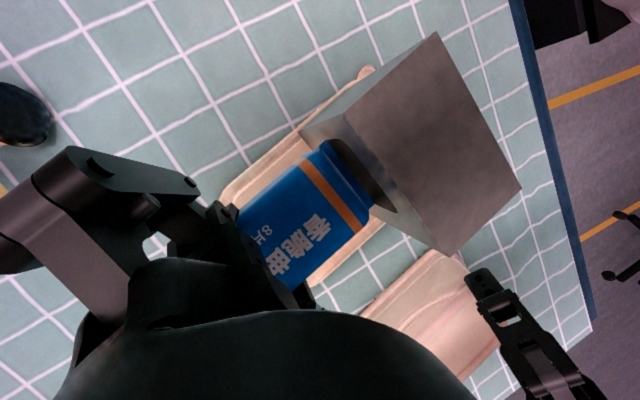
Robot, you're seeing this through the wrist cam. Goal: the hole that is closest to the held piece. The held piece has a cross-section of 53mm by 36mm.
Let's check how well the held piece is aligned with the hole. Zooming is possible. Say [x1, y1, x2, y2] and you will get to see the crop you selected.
[190, 100, 420, 330]
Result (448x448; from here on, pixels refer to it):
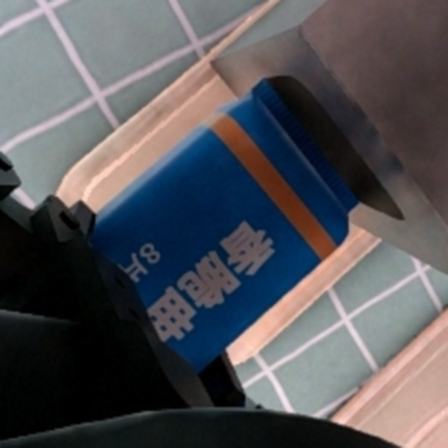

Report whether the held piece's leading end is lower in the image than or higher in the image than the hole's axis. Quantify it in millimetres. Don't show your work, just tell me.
4.8 mm higher

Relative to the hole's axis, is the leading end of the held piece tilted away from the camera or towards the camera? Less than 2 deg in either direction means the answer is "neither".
neither

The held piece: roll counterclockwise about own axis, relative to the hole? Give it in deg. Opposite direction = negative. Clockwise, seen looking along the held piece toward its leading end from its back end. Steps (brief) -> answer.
Across its leading end, its midline runs from (268, 83) to (356, 198)
Matched to the hole, that would run from (268, 83) to (355, 198)
So it's rolled about 1° counterclockwise
Answer: 1
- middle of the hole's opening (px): (331, 148)
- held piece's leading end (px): (314, 143)
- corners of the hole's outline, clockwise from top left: (258, 78), (297, 73), (414, 227), (355, 200)
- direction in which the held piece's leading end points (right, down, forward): [0.75, -0.66, 0.07]
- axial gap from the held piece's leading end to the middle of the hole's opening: 3.2 mm
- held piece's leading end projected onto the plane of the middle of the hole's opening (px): (321, 136)
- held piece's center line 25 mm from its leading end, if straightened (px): (254, 196)
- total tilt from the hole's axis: 1 deg
